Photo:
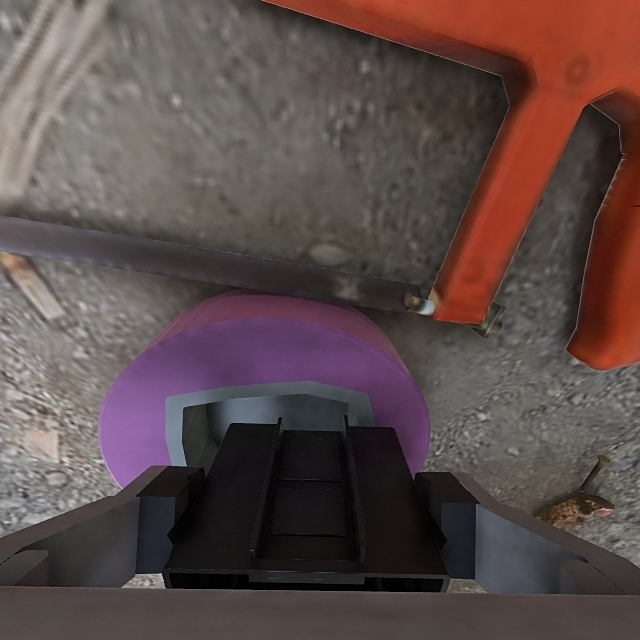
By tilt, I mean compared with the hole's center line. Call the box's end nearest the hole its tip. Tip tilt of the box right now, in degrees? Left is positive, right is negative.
-4°

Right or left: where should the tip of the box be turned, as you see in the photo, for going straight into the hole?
left

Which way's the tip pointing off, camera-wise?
Away from the camera.

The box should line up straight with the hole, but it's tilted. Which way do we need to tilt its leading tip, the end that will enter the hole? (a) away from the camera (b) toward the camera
b

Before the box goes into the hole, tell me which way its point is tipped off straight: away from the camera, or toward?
Away

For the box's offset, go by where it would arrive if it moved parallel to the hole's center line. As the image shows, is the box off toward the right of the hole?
Yes

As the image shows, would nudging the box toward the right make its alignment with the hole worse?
Yes

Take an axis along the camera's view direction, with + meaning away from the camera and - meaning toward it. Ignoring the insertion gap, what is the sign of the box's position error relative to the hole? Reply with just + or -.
+

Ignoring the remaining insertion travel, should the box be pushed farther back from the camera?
No.

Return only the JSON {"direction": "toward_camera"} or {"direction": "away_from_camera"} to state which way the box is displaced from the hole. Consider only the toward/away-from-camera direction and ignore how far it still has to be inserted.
{"direction": "away_from_camera"}
